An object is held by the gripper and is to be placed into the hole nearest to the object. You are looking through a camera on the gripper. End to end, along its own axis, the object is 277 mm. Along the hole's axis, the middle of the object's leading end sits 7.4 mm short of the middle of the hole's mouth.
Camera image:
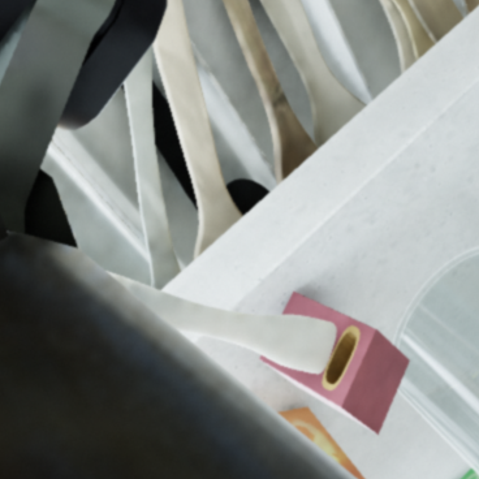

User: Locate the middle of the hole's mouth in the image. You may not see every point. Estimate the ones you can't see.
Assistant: x=341, y=357
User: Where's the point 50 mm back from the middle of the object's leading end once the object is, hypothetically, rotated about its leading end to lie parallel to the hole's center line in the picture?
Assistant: x=271, y=301
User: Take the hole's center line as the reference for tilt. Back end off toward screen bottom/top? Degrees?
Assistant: Toward screen bottom, 14°
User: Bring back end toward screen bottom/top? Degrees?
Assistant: Toward screen top, 14°
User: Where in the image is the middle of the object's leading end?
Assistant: x=327, y=348
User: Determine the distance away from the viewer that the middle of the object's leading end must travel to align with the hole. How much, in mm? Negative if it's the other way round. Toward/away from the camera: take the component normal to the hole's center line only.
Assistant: -3.0
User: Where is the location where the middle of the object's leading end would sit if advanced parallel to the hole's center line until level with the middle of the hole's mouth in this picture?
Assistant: x=335, y=354
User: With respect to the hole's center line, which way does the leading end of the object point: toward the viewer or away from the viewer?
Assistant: away
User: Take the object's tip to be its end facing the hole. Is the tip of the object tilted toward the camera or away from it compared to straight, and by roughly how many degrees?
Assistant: Away from the camera, 6°
